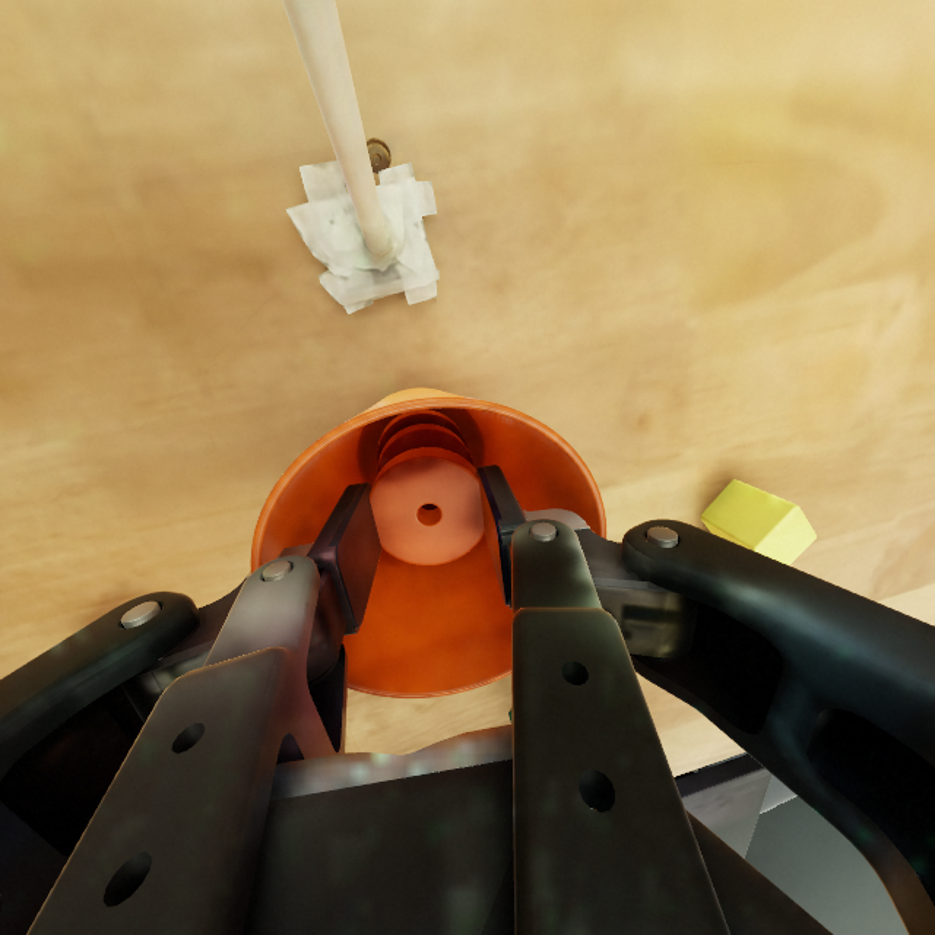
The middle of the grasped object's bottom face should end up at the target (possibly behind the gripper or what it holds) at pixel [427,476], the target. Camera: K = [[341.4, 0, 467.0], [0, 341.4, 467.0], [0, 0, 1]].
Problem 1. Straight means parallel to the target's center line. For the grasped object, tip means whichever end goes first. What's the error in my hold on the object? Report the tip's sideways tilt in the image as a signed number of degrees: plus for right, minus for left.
6°
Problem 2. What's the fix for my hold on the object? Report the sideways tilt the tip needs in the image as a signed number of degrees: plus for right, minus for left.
-6°
